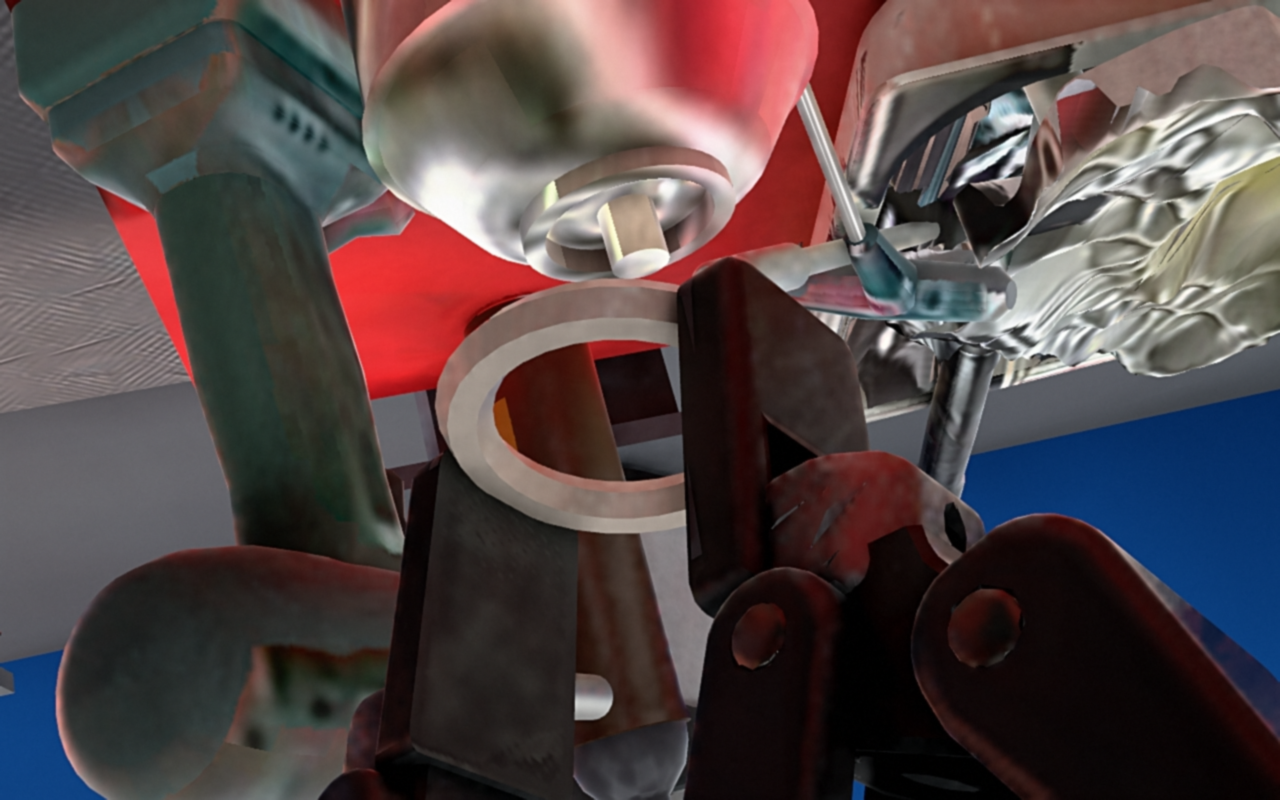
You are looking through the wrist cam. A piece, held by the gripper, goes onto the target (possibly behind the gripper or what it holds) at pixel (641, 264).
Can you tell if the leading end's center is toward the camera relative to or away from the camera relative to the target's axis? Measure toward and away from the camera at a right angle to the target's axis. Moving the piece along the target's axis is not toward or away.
Toward
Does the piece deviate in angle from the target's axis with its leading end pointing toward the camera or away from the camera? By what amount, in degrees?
Away, 21.4°
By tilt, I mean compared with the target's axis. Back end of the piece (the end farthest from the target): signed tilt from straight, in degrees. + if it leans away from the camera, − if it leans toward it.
-21.4°
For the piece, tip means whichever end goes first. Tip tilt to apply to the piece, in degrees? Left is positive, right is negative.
+11.5°
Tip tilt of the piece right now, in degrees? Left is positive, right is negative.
-11.5°
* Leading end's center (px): (620, 399)
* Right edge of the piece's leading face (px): (796, 377)
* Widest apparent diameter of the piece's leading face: 352 px
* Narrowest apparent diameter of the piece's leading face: 227 px
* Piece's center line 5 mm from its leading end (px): (620, 433)
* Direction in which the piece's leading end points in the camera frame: [0.00, -0.76, 0.64]
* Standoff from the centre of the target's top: 24.8 mm
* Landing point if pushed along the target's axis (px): (570, 213)
